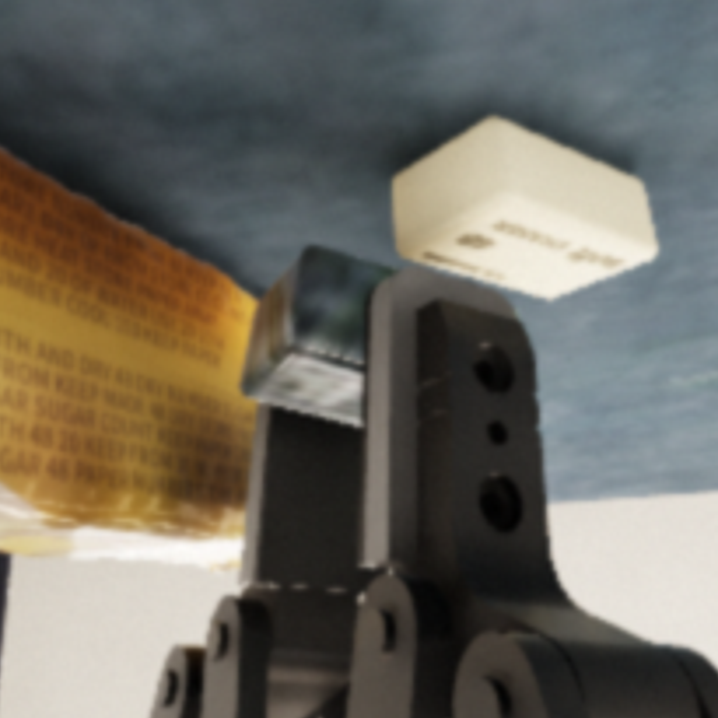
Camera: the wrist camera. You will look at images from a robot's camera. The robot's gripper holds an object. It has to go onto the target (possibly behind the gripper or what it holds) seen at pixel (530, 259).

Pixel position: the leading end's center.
(382, 302)
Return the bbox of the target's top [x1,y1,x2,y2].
[393, 200, 663, 302]
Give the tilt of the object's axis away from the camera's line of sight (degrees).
65
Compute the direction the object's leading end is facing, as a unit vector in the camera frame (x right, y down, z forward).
[0.11, -0.83, 0.55]
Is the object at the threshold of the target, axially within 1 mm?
no
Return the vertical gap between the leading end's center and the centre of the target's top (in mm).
8.3
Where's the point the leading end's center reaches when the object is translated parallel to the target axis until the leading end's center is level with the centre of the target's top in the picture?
(380, 255)
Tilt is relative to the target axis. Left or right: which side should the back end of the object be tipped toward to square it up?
Right
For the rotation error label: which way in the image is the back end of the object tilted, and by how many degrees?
Left, 8°
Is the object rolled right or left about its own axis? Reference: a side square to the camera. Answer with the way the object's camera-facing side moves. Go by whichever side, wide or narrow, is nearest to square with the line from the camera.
right
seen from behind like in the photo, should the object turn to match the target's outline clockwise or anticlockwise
clockwise
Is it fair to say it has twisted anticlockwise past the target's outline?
Yes
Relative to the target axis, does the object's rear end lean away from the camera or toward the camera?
toward
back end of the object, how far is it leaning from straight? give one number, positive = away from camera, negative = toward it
-6°
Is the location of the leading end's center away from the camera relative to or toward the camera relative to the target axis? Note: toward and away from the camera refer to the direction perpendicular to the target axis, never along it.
toward
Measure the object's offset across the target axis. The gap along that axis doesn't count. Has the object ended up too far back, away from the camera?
No
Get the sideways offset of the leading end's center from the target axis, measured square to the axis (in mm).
26.0
